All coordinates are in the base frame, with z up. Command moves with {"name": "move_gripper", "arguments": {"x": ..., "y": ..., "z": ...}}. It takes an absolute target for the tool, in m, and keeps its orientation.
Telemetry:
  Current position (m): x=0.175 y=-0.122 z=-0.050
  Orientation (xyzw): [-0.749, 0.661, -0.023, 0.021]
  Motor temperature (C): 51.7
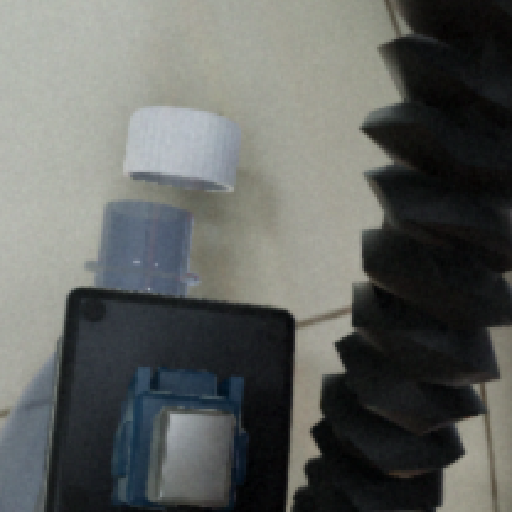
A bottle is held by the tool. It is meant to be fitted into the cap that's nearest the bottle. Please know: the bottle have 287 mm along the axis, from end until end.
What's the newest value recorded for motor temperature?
51.7 C

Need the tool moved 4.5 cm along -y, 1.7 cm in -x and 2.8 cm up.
{"name": "move_gripper", "arguments": {"x": 0.158, "y": -0.167, "z": -0.022}}
